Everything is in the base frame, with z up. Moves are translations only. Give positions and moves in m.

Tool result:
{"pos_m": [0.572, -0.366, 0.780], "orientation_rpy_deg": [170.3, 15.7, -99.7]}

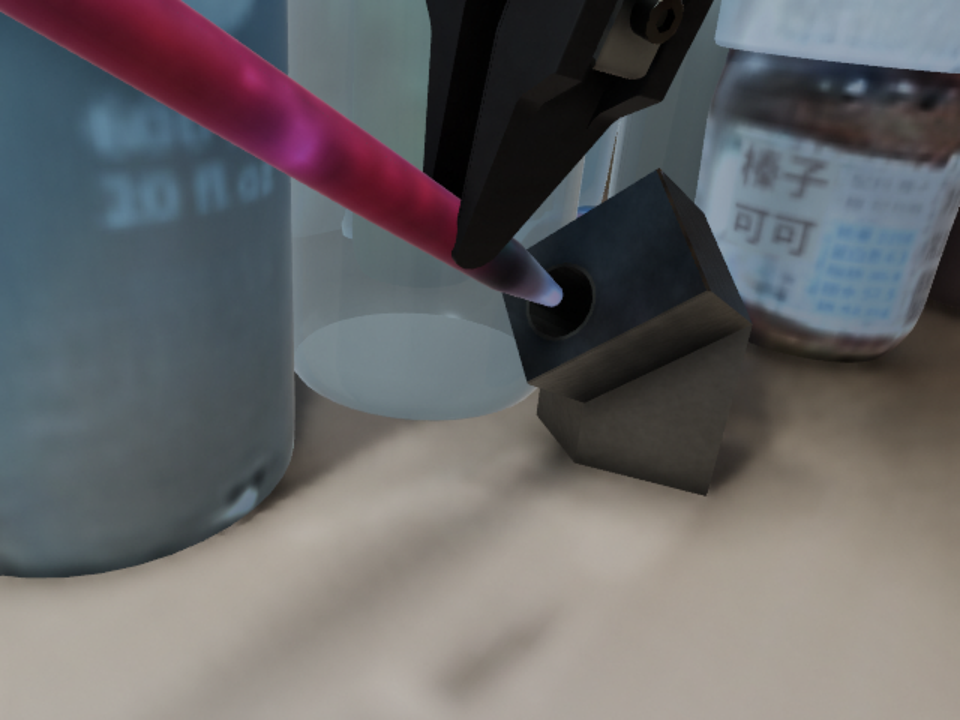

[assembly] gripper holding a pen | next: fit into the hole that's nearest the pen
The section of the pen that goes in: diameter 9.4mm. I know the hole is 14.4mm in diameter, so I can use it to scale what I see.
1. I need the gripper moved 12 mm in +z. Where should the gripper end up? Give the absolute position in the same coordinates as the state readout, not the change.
[0.572, -0.366, 0.792]
